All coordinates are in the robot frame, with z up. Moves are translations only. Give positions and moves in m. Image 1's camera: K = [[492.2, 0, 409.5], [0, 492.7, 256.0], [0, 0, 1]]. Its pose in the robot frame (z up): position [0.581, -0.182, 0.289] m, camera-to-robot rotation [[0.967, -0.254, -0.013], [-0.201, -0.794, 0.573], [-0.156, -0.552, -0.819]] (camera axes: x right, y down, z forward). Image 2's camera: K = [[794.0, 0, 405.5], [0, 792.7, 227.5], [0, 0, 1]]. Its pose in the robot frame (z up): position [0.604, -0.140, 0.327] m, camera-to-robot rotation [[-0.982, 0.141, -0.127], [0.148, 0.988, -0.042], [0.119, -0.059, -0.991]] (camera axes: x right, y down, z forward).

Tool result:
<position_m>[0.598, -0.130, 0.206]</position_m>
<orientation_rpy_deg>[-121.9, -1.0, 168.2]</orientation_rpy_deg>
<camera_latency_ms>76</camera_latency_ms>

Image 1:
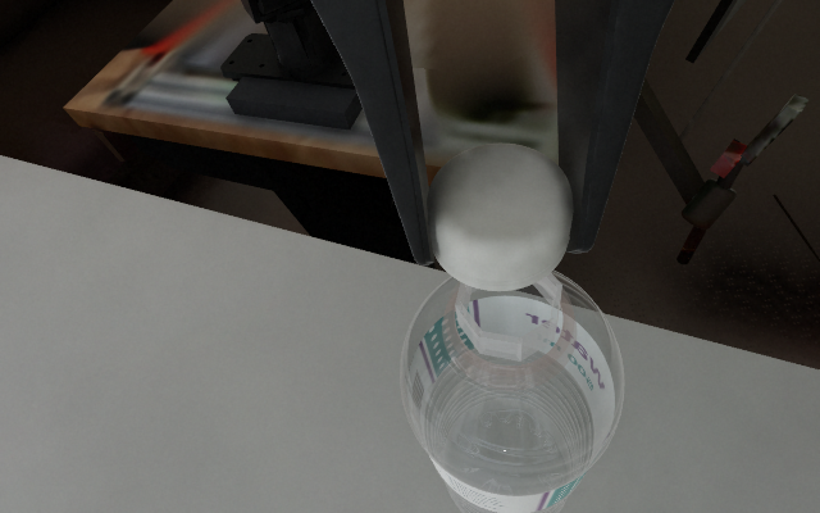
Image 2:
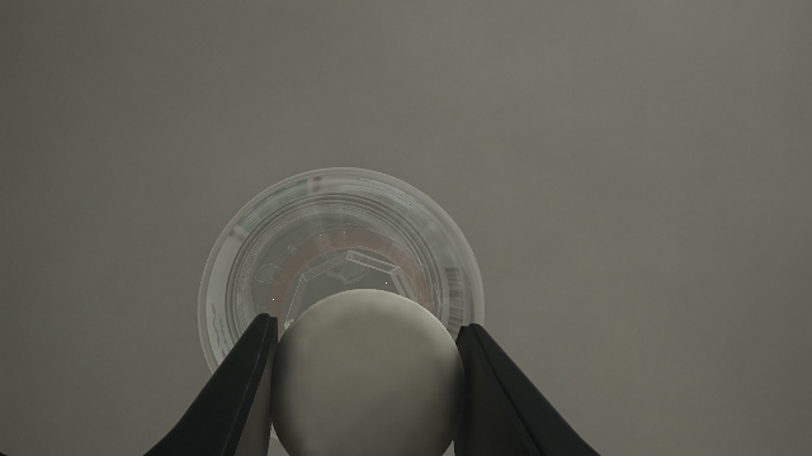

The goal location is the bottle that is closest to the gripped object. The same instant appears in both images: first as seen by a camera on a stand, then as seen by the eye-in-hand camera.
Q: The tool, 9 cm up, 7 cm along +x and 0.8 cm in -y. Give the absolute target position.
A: [0.668, -0.138, 0.296]
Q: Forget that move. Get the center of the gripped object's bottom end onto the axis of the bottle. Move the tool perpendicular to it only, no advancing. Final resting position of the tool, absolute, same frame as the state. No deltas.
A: [0.597, -0.139, 0.206]
